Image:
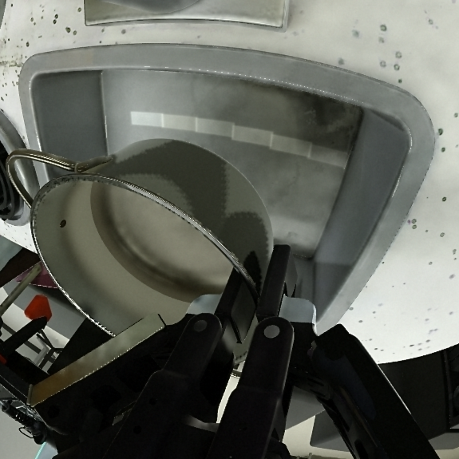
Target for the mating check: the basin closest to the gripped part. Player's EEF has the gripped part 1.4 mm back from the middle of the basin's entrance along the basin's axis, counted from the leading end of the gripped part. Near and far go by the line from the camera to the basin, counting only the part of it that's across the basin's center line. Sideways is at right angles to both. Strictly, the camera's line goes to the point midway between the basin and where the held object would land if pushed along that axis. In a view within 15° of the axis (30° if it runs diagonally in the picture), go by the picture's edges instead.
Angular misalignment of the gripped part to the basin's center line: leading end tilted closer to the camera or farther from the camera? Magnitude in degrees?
Closer, 1°

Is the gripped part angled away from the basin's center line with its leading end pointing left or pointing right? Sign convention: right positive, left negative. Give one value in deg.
1

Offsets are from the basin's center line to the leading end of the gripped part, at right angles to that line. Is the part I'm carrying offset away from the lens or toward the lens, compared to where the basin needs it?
It's offset away from the lens.
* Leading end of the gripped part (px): (181, 223)
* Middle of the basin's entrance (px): (176, 206)
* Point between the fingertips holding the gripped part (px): (269, 263)
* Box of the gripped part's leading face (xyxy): [112, 144, 263, 281]
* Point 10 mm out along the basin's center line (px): (169, 215)
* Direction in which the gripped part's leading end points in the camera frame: [0.38, -0.59, 0.71]
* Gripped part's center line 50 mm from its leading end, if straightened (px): (141, 280)
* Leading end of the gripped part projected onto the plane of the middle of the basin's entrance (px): (181, 222)
